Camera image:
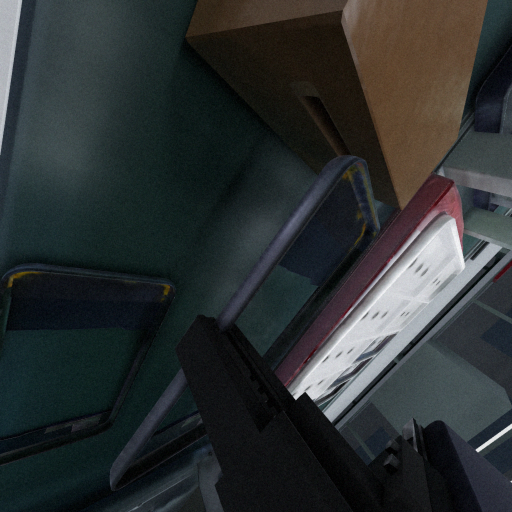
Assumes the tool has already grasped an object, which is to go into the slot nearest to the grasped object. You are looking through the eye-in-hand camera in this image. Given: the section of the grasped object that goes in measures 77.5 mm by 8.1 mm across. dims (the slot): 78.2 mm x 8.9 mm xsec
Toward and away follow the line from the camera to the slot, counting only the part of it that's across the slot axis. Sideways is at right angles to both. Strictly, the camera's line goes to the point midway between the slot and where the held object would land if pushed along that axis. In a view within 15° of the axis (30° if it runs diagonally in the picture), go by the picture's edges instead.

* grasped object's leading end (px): x=367, y=199
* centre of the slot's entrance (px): x=345, y=157
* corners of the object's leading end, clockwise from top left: x=344, y=148, x=366, y=154, x=381, y=229, x=368, y=223
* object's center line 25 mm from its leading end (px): x=332, y=245
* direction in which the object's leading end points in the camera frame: [0.57, -0.81, -0.17]
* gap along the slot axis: 10.8 mm
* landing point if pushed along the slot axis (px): x=384, y=177
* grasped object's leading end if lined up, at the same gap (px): x=331, y=180
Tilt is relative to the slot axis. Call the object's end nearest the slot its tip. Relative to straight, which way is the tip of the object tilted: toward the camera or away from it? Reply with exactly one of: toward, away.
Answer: away
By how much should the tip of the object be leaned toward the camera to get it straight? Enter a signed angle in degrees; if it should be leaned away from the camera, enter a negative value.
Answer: 7.4°
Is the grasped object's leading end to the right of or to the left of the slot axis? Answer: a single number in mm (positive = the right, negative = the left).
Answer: +18.2
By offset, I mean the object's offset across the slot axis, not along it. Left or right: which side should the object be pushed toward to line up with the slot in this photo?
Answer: left
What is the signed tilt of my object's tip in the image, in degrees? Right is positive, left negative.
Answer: 3.3°
